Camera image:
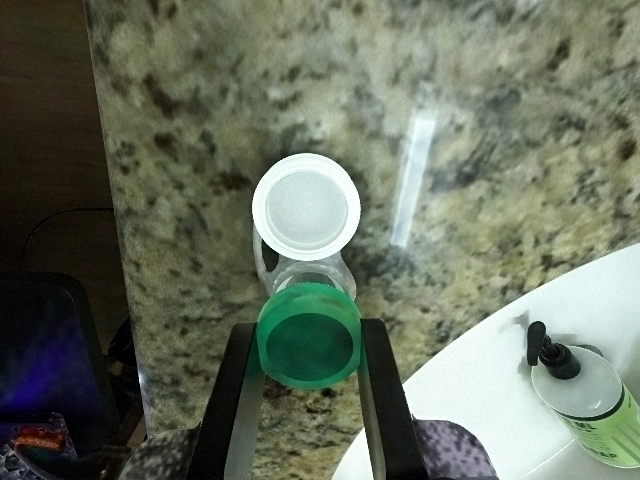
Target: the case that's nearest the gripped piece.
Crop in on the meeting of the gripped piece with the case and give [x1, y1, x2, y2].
[180, 200, 360, 380]
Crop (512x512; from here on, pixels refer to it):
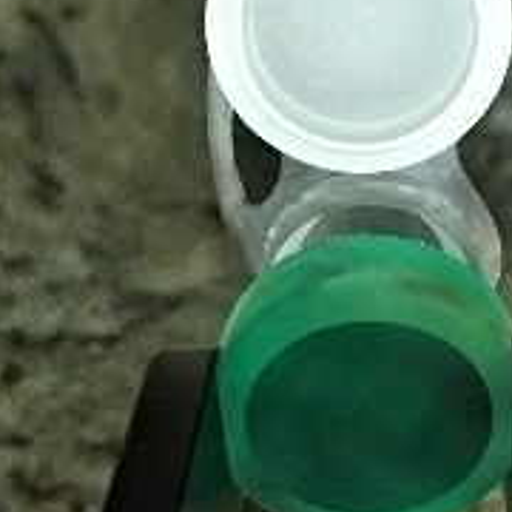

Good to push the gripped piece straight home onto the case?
Yes. It's lined up and straight, so guide it straight on.

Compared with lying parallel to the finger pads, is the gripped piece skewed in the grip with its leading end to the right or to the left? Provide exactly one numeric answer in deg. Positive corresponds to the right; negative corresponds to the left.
-0.1
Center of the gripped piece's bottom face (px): (370,361)
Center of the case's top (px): (370,298)
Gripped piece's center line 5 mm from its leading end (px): (369,394)
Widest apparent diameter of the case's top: 230 px
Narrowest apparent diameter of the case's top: 192 px
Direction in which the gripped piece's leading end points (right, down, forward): [-0.03, -0.38, 0.92]
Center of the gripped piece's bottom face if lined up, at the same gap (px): (368,362)
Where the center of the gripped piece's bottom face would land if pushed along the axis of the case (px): (371,297)
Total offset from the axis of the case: 0.2 mm
